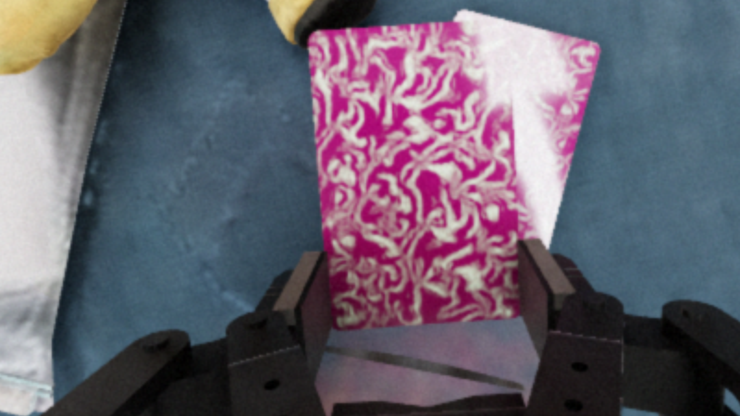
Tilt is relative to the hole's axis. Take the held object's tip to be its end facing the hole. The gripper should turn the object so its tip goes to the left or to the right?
So the tip goes to the left.
